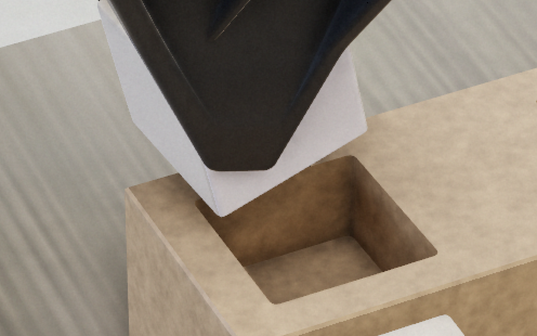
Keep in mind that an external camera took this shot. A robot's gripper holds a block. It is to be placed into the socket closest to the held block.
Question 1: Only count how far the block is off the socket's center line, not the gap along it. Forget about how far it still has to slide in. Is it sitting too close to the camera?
No
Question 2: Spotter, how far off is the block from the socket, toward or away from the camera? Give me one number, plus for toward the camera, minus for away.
-16.5 mm
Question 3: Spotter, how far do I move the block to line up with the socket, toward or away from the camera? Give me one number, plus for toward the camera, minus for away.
+16.5 mm
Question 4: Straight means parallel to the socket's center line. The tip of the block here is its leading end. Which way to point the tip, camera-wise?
Toward the camera.
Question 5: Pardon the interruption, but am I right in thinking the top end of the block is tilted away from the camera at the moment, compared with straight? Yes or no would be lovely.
No
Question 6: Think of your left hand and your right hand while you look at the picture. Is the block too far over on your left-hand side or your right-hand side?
It's too far over on the left-hand side.
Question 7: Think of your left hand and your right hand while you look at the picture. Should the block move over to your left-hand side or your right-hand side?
It should move over to the right-hand side.
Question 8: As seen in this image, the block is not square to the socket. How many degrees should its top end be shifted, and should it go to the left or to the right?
10.4 degrees, to the right
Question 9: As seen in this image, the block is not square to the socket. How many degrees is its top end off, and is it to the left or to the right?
10.4 degrees, to the left
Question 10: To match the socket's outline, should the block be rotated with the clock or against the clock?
with
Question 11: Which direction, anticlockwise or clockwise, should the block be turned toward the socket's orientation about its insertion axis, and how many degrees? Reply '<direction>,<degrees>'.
clockwise,5.1
